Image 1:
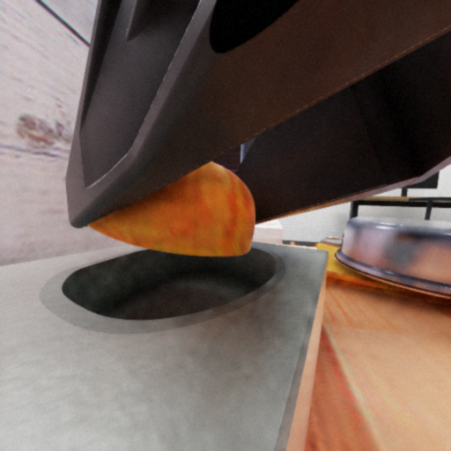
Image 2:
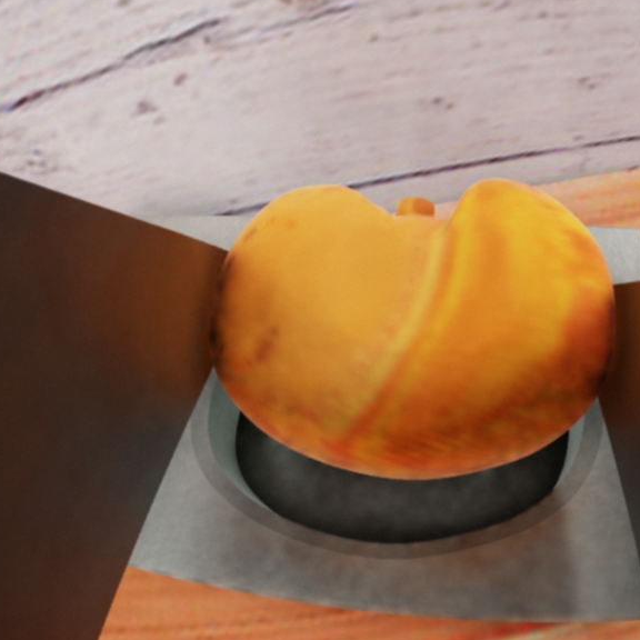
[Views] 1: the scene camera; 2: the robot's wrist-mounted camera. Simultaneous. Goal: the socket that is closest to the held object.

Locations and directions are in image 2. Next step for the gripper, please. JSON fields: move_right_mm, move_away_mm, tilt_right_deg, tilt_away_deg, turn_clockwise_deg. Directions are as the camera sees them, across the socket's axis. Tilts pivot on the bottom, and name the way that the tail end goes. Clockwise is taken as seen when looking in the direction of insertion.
{"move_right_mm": -5.4, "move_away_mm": -6.8, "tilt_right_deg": -3, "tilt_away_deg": 15, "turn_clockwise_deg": 0}
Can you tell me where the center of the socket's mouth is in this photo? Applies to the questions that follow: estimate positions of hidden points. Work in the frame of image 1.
[194, 261]
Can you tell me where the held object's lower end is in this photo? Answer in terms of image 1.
[182, 231]
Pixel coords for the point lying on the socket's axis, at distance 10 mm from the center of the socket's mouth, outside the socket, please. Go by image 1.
[194, 230]
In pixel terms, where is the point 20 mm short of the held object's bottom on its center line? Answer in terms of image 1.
[198, 176]
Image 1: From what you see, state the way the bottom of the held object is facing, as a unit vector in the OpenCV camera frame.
[-0.30, 0.95, 0.09]
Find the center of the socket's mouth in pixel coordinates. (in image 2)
[392, 396]
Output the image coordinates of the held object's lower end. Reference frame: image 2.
[412, 335]
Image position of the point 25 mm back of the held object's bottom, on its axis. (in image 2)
[421, 293]
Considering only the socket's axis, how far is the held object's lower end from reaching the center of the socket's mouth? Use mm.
8.7 mm
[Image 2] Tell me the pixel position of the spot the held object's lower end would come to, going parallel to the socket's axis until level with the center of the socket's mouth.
[415, 356]
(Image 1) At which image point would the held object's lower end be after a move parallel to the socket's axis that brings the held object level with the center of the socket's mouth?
[182, 255]
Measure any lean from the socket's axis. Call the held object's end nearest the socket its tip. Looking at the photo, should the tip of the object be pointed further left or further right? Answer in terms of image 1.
It should be pointed further right.
